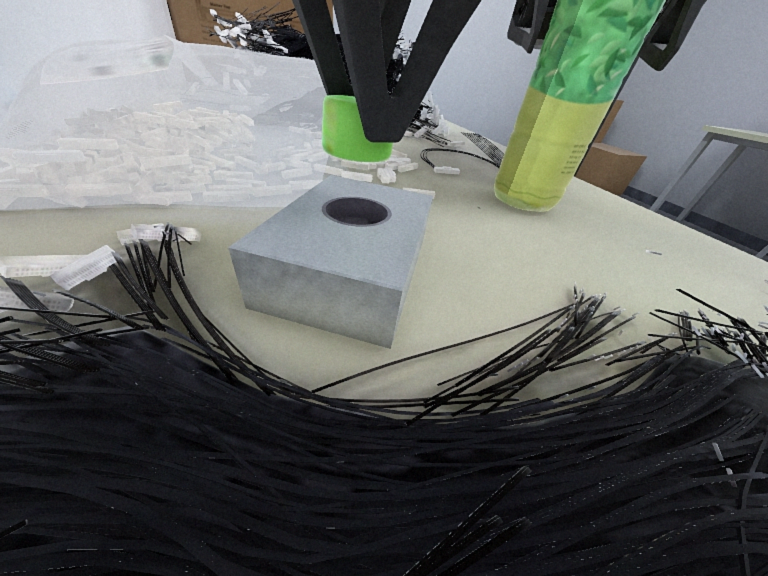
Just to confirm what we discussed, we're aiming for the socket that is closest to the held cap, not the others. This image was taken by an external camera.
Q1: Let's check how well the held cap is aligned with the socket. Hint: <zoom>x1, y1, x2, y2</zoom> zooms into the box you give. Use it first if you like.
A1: <zoom>300, 70, 460, 230</zoom>
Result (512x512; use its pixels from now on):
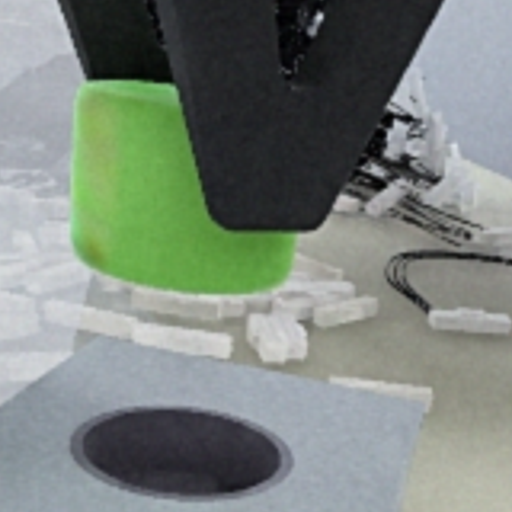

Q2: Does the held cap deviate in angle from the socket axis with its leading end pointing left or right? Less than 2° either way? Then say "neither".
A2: neither

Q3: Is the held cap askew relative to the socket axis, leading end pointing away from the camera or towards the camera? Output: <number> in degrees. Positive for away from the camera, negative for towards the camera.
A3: -1
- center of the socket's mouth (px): (183, 448)
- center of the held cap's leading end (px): (182, 262)
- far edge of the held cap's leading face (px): (184, 237)
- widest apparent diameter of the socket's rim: 199 px
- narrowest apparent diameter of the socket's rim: 84 px
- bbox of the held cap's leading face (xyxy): [71, 234, 290, 295]
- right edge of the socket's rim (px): (281, 457)
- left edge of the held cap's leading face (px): (71, 248)
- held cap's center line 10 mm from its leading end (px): (188, 179)
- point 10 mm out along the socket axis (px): (186, 386)
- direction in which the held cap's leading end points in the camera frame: [-0.13, 0.77, 0.62]
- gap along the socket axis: 27.7 mm
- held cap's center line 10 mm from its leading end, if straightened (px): (186, 179)
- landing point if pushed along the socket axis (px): (173, 452)
